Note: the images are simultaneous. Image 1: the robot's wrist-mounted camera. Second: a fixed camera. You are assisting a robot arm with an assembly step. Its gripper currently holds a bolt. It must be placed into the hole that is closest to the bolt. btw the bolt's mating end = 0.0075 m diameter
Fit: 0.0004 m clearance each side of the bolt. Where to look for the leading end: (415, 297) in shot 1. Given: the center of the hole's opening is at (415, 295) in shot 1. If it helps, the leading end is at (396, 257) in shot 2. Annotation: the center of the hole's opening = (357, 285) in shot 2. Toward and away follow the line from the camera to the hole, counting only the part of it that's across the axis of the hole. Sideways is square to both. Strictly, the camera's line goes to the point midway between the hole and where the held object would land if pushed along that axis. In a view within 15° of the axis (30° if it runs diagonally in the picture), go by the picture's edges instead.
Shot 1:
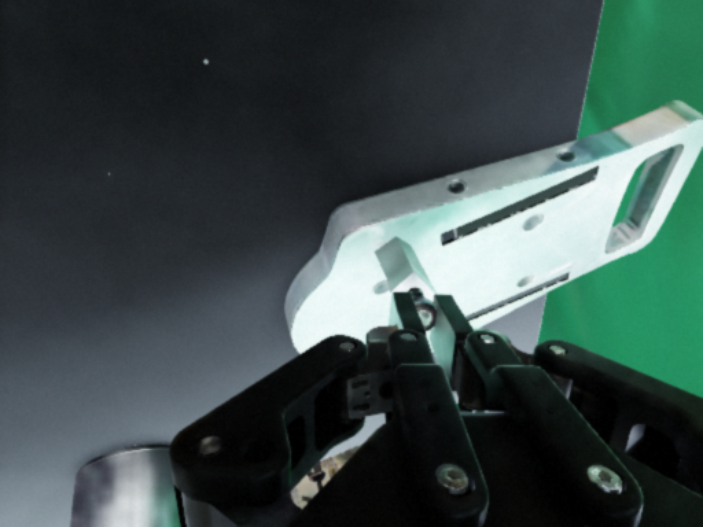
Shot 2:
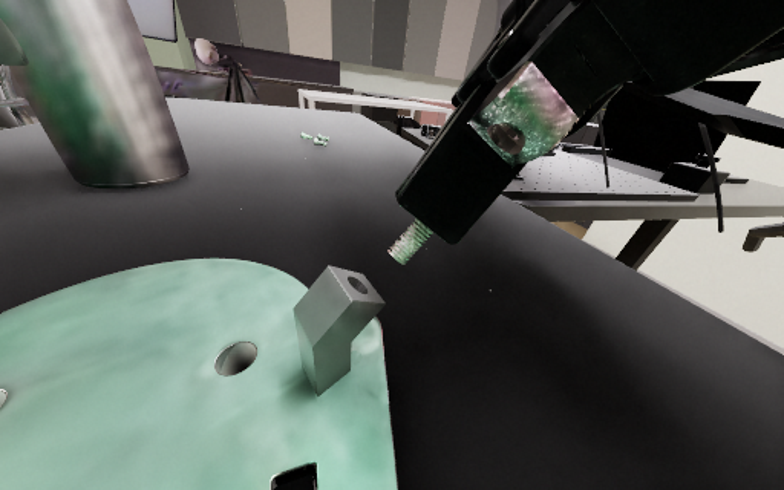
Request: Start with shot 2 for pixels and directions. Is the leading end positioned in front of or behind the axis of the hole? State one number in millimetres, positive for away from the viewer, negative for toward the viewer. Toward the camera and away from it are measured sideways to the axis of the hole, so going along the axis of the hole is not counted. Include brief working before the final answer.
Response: Shot 2: leading end at (396, 257), hole at (357, 285)
Shot 1: leading end at (415, 297), hole at (415, 295)
Let g be the gap along the axis, d the offset away from shot 2's camera, and s the offset to the right in shot 2
s ≈ 3.6 mm
In shot 2 it looks 14.8 mm out along the axis: 0.93 g + 0.36 d - 0.01 s = 14.8
In shot 1 it looks -0.3 mm across the axis (right is positive): -0.79 d + 0.61 s = -0.3
Solving: g = 14.7 mm, d = 3.2 mm
Answer: 3.2

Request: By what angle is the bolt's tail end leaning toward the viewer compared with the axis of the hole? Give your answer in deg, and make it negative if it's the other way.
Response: -1
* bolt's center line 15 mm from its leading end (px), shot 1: (420, 310)
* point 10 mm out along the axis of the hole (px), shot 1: (418, 303)
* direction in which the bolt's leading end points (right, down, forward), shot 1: [0.02, -0.25, 0.97]
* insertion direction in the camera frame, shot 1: [0.01, -0.27, 0.96]
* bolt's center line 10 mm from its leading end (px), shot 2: (416, 234)
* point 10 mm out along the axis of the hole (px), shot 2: (377, 262)
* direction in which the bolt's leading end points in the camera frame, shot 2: [-0.65, 0.74, 0.15]
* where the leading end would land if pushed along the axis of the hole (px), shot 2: (368, 289)
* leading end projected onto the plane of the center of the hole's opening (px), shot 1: (411, 287)

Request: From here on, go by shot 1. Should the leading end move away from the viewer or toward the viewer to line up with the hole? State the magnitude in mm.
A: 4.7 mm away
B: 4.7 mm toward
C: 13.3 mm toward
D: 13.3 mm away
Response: A

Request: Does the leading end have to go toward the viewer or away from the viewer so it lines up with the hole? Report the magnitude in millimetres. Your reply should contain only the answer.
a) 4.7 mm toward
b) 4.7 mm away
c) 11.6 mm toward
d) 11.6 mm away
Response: b
